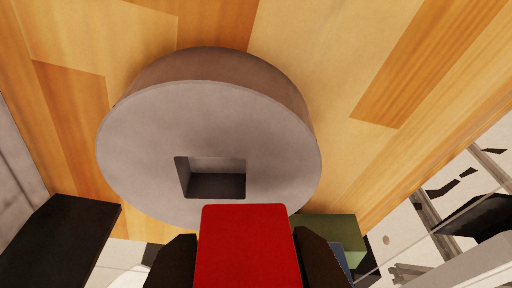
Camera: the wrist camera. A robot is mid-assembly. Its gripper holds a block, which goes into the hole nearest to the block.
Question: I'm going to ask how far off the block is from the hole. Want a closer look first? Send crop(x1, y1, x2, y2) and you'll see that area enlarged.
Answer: crop(120, 48, 360, 288)
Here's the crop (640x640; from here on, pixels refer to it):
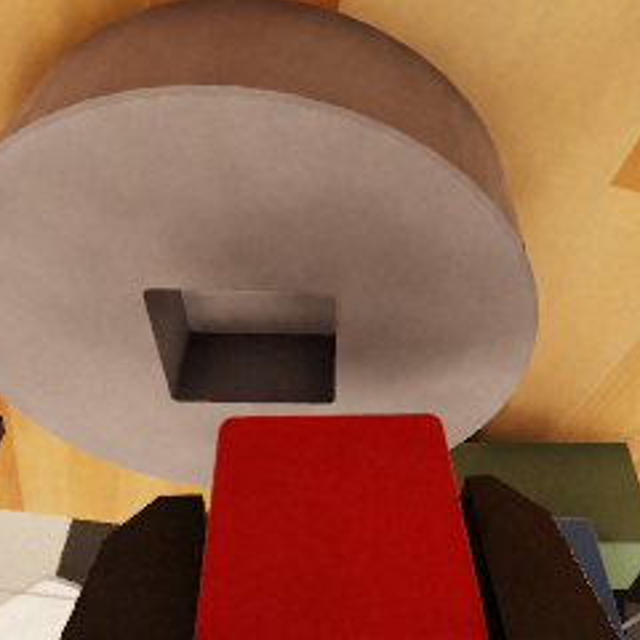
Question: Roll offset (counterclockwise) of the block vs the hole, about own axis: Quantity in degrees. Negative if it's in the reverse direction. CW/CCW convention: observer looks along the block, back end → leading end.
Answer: -2
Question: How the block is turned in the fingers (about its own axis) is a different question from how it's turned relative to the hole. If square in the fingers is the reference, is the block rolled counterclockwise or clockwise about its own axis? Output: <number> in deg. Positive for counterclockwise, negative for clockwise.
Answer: -2
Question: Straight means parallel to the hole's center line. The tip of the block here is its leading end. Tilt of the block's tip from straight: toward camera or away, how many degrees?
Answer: Away, 2°
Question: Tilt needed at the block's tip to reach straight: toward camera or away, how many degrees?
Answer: Toward, 2°
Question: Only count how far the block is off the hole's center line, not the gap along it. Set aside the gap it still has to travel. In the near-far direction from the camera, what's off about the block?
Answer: It's too near the camera.
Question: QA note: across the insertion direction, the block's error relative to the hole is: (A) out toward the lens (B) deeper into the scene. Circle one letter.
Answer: A
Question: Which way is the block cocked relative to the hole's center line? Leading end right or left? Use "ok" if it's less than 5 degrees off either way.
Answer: ok
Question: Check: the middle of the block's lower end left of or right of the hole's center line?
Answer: right
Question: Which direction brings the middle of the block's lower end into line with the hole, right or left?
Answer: left
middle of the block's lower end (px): (329, 470)
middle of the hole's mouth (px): (247, 351)
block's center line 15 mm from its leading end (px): (332, 574)
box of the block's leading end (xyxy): [219, 408, 442, 523]
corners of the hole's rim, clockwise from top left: (140, 288), (336, 292), (335, 404), (172, 401)
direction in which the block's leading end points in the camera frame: [-0.07, -0.65, 0.76]
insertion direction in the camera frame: [0.00, -0.67, 0.74]
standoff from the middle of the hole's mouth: 22.9 mm
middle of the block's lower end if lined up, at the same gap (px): (227, 472)
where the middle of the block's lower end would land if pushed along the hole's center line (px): (333, 350)
